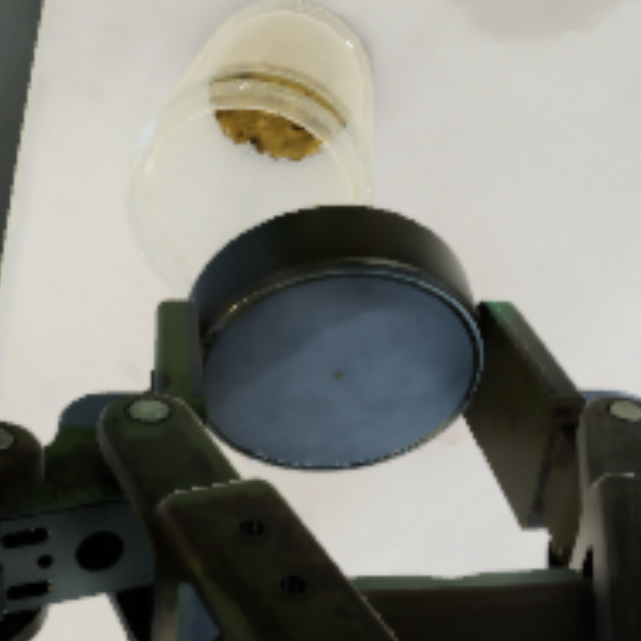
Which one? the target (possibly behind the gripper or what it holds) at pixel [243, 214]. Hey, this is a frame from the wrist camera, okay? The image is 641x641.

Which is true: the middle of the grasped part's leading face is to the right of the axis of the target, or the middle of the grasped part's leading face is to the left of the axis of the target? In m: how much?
right, 0.0193 m
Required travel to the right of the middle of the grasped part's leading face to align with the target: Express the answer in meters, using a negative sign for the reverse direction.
-0.0193
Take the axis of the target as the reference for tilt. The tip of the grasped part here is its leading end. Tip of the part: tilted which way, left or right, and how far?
14° to the left
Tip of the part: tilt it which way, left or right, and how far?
14° to the right
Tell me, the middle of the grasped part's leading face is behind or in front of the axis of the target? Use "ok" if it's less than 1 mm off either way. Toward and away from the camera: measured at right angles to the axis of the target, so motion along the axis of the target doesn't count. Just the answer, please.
behind
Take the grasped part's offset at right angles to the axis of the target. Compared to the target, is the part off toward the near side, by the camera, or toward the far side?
Toward the far side, 10.1 mm.
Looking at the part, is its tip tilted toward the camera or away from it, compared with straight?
toward
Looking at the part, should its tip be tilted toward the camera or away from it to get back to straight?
away
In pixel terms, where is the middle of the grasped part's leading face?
x=329, y=320
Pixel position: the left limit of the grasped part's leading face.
x=184, y=307
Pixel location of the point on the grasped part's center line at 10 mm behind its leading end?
x=336, y=361
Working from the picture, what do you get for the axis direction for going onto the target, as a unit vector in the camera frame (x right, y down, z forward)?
[0.21, -0.39, 0.90]
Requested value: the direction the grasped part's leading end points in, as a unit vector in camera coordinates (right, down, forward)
[0.01, -0.65, 0.76]
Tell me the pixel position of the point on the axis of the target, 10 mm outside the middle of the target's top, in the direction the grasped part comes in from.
x=235, y=234
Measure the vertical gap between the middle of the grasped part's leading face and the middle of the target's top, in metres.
0.0127 m
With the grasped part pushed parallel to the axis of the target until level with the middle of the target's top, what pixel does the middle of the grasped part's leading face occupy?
x=333, y=289
